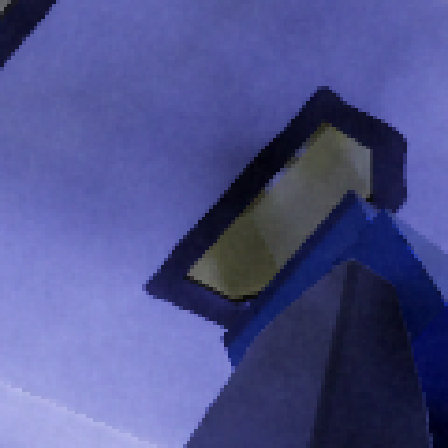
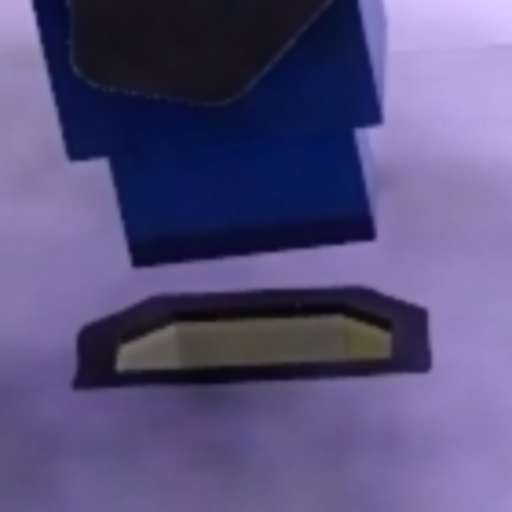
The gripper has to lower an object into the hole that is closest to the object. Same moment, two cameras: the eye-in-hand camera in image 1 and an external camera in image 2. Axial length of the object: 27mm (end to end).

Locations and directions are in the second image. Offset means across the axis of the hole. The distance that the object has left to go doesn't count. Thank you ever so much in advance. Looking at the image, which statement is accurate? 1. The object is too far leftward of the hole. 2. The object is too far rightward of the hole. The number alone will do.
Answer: 2
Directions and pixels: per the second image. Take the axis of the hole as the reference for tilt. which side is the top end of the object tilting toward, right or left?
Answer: left
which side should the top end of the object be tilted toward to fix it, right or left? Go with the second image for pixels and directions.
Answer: right
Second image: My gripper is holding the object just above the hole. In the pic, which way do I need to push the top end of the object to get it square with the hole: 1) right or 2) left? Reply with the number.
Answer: 1
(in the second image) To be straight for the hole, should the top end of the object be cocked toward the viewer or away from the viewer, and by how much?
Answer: Away from the viewer, 13°
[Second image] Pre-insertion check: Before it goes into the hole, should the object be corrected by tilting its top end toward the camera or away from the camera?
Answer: Its top end should be tilted 13° away from the camera.
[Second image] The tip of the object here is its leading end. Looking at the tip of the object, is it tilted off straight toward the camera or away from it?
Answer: Away
